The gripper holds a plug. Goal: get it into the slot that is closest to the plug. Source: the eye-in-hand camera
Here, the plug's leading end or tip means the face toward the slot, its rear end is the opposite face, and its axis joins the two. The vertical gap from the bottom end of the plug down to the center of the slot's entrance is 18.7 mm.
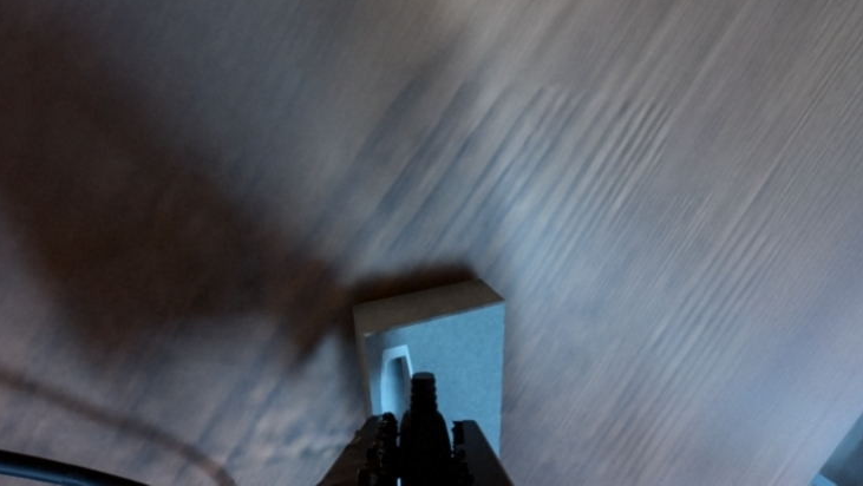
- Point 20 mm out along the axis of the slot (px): [424, 480]
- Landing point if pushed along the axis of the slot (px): [392, 403]
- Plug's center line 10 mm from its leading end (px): [428, 480]

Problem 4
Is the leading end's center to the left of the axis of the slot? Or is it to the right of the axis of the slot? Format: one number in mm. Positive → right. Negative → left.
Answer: -0.3
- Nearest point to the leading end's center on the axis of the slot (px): [422, 476]
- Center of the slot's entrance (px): [400, 420]
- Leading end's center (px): [413, 457]

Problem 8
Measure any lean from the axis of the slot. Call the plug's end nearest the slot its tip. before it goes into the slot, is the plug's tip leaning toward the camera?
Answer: no

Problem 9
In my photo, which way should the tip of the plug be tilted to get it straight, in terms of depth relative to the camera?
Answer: Toward the camera

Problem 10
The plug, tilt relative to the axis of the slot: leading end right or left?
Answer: Left

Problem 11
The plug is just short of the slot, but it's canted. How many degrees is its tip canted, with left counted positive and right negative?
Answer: +6°
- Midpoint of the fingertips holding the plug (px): [424, 442]

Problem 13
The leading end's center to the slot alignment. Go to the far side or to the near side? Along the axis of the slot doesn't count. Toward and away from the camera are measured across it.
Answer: Far side
